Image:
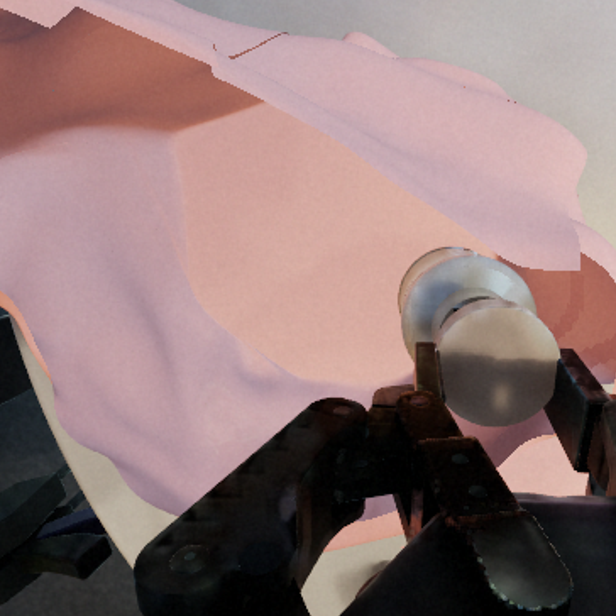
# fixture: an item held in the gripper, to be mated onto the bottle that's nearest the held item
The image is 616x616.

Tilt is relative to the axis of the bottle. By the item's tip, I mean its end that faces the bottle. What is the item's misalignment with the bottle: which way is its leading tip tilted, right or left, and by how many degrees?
Right, 5 degrees
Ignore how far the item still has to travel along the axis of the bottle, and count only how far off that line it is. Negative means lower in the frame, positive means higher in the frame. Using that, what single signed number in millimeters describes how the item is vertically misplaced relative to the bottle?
-2.5 mm
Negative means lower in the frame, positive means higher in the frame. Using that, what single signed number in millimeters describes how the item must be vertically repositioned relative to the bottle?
+2.5 mm
